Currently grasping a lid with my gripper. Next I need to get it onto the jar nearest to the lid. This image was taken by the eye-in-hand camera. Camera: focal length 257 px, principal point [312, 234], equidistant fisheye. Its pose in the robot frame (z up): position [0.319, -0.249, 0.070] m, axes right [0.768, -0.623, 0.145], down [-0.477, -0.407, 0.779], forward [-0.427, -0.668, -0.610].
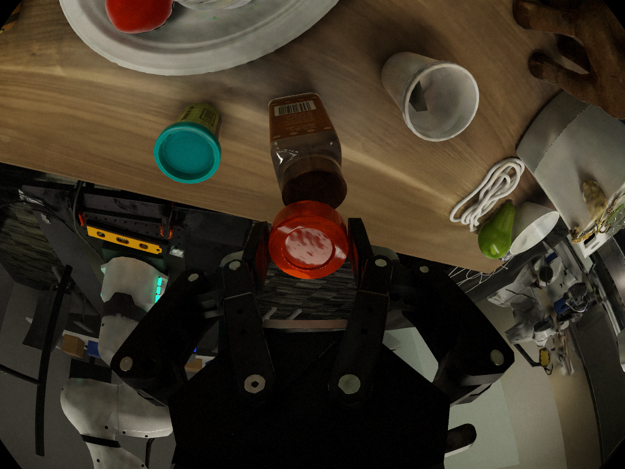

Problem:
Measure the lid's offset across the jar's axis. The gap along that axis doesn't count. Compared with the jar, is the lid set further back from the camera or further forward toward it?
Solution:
Further back

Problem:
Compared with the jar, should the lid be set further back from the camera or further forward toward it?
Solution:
Further forward

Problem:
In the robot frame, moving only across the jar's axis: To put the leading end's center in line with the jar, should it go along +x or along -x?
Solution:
+x

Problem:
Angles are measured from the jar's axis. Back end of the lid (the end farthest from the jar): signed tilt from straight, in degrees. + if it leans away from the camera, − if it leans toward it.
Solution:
-20°

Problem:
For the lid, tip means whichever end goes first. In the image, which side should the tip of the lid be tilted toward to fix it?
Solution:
Left

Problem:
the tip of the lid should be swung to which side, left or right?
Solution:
left

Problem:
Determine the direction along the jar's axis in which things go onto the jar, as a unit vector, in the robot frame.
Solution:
[0.00, 0.00, -1.00]

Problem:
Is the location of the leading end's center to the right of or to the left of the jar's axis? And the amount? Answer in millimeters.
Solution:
7.9 mm left

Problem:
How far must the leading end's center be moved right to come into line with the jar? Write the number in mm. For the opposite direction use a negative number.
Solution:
7.9

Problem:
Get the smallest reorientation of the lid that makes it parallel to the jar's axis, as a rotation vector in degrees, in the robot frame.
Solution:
[20, -5, 0]

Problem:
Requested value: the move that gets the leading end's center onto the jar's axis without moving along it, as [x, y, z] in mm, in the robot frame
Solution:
[16.1, 11.0, 0.0]
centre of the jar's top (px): [315, 194]
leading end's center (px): [308, 234]
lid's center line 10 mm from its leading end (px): [308, 244]
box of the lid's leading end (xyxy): [270, 200, 346, 263]
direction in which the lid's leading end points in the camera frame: [0.01, -0.54, 0.84]
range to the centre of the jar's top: 14.5 cm
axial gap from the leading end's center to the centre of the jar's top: 13.2 mm
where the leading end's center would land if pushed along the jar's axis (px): [305, 217]
